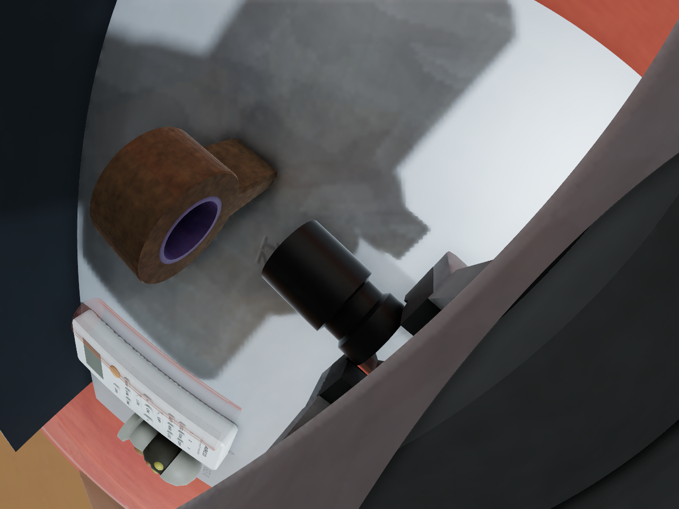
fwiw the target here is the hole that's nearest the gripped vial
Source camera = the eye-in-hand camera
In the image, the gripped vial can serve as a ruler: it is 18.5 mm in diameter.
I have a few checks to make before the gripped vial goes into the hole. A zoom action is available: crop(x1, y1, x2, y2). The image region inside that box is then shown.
crop(70, 70, 470, 470)
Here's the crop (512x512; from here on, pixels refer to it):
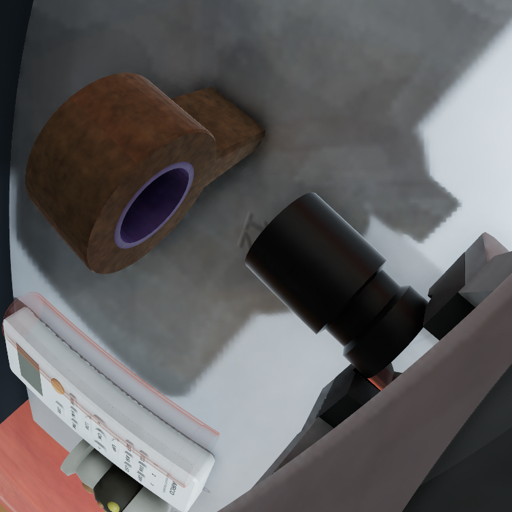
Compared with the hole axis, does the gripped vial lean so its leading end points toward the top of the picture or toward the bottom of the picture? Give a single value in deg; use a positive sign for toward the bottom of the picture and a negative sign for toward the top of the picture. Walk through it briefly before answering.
Leading end at (281, 230)
30 mm back along its center line: (400, 342)
If it were straight, that would be at (404, 332)
The difference has a component of 11.6 px toward the bottom of the picture
At about 5.41 px/mm, that's 11.6 / 5.41 = 2.1 mm
Its tail end leans asin(2.1 / 30) = 4° that way, so its leading end points toward the top of the picture
Final answer: -4
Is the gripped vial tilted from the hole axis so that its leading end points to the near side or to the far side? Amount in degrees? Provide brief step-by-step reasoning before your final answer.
If it were straight, the gripped vial would be seen about 82° from end-on
It's seen about 76° from end-on
Its tail end leans 82 - 76 = 6° to the near side, so its leading end points to the far side
Final answer: 6° to the far side
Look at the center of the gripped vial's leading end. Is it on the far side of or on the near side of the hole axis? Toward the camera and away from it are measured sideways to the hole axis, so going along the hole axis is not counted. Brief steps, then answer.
Leading end at (281, 230), hole at (155, 206)
Gap along the axis ≈ 23.6 mm
Pushed straight in, it lands at (192, 152)
Its miss has a component of 7.9 px to the near side
Scale that way ≈ 1.92 px/mm
Offset = 7.9 / 1.92 = 4.1 mm
Final answer: near side
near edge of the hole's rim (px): (138, 195)
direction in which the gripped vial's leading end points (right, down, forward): [-0.73, -0.68, 0.12]
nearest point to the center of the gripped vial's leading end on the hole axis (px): (239, 283)
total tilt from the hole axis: 7°
